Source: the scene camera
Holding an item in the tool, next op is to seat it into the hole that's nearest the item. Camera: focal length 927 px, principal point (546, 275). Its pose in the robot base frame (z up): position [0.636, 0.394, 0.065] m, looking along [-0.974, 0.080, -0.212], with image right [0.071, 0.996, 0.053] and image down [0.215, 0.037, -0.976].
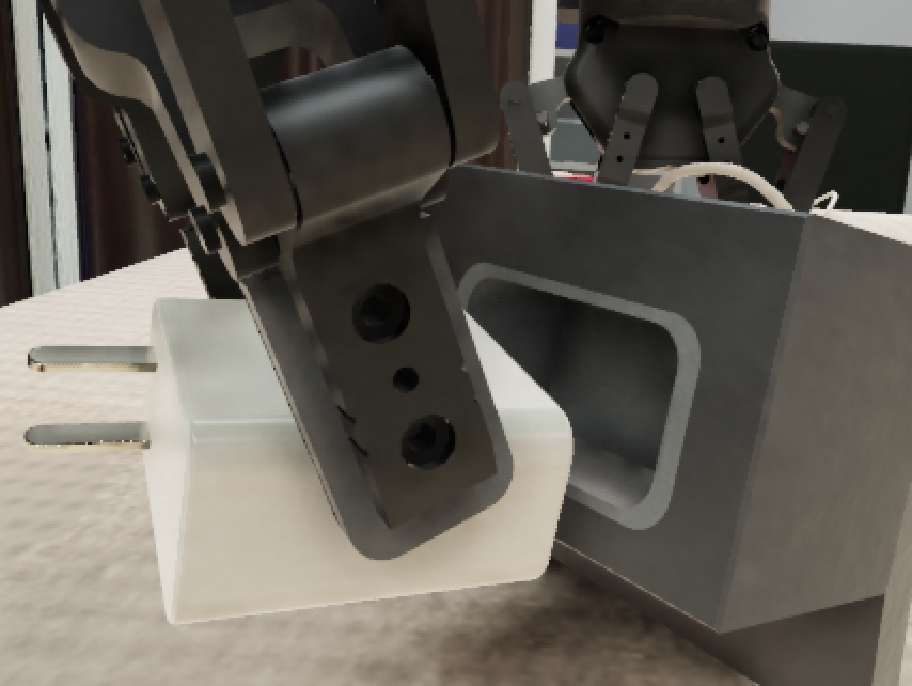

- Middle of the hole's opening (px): (549, 381)
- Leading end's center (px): (494, 429)
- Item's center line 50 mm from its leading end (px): (165, 442)
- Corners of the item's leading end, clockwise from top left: (454, 296), (582, 426), (543, 595), (430, 431)
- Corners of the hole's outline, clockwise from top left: (474, 271), (686, 331), (644, 520), (443, 420)
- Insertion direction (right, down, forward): [0.72, 0.12, 0.68]
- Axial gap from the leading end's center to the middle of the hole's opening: 8.0 mm
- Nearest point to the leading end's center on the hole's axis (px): (514, 379)
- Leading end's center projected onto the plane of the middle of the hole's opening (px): (529, 429)
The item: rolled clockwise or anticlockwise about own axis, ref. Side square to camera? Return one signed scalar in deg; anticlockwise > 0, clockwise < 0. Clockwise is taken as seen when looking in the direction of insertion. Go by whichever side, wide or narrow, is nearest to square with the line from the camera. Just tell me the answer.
-29
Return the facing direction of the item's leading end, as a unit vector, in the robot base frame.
[-0.39, 0.91, -0.10]
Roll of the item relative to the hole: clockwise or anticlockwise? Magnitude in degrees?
Clockwise, 11°
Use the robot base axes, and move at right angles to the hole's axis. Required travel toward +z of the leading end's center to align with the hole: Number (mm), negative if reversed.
8.8
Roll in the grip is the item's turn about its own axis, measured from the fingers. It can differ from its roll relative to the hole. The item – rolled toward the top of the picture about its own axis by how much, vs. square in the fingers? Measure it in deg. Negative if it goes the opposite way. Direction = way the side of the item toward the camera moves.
-12
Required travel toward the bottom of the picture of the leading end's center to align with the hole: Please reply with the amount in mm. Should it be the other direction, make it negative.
-8.1
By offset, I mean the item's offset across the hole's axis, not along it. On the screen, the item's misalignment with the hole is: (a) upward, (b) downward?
(b) downward
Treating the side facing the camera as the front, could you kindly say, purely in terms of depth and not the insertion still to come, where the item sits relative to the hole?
Behind it
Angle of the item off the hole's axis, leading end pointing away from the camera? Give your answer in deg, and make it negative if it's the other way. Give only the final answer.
-15
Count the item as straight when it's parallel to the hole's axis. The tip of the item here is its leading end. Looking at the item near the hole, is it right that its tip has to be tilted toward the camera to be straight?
No
